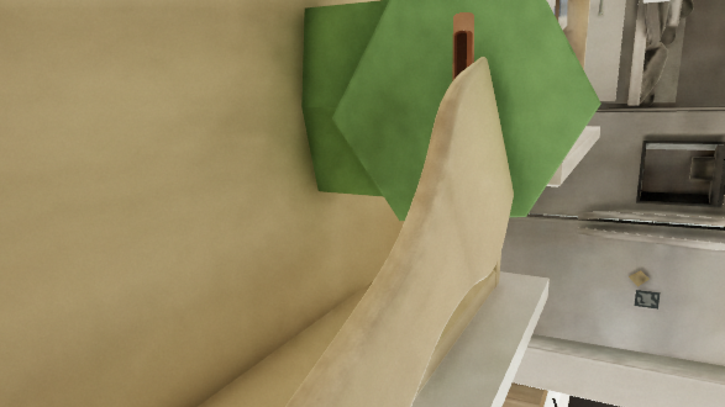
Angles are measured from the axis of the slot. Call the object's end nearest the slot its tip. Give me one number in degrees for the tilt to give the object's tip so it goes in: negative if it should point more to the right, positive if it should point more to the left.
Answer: +17.2°
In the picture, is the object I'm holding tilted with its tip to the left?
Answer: No
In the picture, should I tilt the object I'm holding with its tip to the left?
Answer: Yes
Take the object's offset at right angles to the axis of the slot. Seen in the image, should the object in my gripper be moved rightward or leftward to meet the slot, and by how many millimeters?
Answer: Leftward, 14 mm
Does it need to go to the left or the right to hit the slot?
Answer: left
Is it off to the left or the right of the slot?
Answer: right
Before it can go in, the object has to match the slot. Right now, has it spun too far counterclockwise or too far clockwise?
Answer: counterclockwise
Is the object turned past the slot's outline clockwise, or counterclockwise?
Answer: counterclockwise
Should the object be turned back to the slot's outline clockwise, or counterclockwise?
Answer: clockwise
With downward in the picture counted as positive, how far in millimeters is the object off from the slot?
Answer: +6 mm
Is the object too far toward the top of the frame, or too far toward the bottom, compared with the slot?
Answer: Too far toward the bottom
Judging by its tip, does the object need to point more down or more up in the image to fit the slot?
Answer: down
